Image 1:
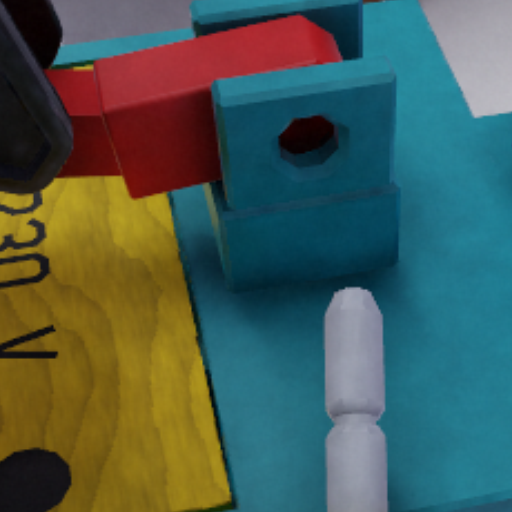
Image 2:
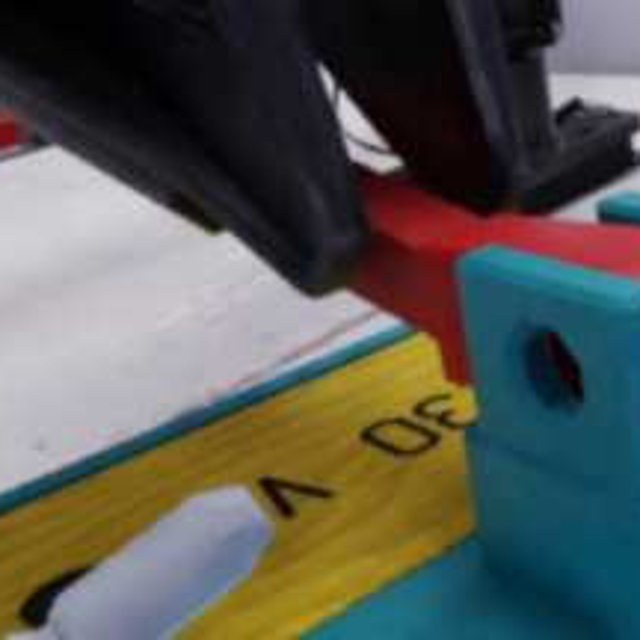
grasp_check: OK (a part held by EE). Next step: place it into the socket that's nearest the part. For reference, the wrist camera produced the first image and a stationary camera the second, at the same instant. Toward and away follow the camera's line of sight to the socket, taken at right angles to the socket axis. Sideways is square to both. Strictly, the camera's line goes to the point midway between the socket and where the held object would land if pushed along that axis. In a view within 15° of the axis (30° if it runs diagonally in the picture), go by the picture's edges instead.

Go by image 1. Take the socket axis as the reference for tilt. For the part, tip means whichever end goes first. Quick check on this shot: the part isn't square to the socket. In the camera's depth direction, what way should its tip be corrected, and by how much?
Away from the camera, 18°
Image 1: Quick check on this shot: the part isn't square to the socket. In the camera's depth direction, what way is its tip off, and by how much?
Toward the camera, 18°
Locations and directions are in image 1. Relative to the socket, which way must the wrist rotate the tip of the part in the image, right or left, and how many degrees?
Left, 15 degrees
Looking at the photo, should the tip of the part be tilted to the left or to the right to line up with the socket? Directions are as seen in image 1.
To the left.
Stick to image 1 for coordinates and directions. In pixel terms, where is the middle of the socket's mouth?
[311, 147]
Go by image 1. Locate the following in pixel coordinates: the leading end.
[352, 293]
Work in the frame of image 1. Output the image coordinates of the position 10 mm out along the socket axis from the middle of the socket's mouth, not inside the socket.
[324, 189]
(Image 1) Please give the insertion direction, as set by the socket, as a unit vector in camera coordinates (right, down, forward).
[-0.23, -0.80, 0.56]
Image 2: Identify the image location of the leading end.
[258, 505]
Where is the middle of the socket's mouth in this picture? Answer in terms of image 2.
[544, 375]
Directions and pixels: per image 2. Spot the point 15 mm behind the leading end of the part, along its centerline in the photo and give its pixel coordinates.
[106, 622]
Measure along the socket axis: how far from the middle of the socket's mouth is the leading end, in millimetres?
33 mm
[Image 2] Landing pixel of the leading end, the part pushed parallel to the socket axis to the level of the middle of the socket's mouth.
[539, 367]
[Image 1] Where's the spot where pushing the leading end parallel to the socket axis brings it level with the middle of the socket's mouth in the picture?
[306, 143]
